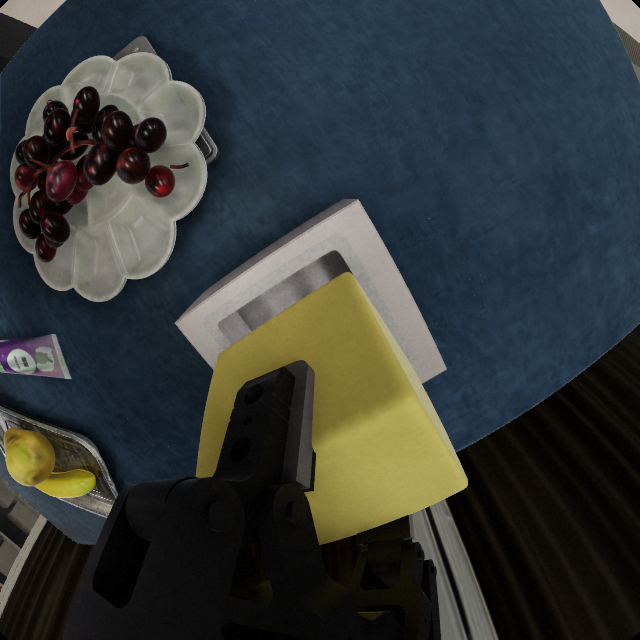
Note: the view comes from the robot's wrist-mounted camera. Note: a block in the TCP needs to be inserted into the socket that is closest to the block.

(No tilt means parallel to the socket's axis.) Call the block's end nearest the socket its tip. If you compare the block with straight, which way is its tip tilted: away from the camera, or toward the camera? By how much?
Toward the camera, 9.3 degrees
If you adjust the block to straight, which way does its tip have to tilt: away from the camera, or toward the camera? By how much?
Away from the camera, 9.3 degrees
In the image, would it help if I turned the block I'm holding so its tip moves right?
Yes
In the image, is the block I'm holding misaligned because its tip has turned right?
No
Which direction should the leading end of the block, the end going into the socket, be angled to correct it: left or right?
right
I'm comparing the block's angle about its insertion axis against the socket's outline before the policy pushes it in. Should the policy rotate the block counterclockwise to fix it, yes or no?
No.
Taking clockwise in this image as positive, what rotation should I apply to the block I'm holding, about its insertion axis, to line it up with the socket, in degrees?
+2.0°
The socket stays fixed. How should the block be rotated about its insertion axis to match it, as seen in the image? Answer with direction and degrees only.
clockwise 2.0 degrees
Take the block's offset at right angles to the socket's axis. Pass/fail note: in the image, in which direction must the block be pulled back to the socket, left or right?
Left
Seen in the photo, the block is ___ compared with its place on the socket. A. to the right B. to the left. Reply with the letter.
A
